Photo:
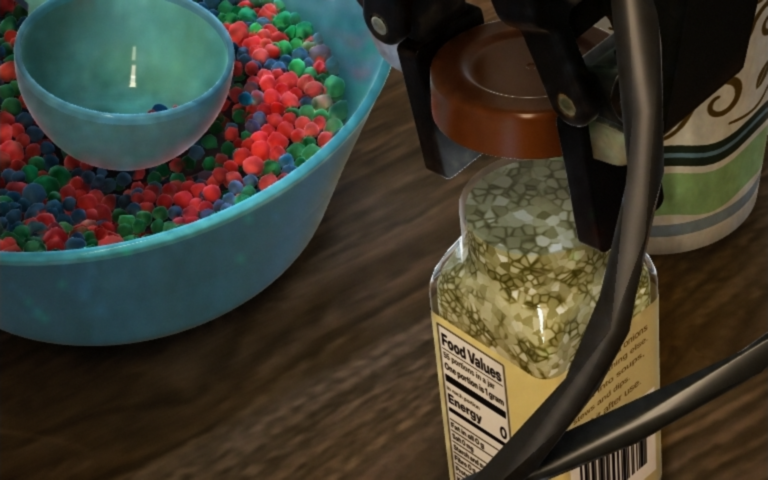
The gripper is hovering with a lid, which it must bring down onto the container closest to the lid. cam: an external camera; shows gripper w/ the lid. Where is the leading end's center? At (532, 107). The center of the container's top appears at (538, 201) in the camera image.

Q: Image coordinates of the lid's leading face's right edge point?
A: (633, 103)

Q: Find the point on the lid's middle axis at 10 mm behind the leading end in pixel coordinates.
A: (531, 68)

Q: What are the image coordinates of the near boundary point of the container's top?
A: (542, 256)

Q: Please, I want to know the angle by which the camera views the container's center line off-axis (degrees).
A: 48 degrees

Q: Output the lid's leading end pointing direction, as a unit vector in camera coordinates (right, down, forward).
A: [0.06, 0.83, 0.56]

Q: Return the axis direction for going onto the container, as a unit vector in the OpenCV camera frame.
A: [0.10, 0.73, 0.67]

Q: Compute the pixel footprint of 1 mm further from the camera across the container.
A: 2.9

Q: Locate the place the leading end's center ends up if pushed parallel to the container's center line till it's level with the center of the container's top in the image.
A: (539, 205)

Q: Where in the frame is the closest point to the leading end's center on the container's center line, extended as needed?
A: (531, 104)

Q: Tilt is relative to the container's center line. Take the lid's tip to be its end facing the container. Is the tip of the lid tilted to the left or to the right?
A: The tip is tilted to the left.

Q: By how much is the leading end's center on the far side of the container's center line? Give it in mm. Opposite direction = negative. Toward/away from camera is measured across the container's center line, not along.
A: -1.2

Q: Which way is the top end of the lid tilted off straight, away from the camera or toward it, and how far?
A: Away from the camera, 8 degrees
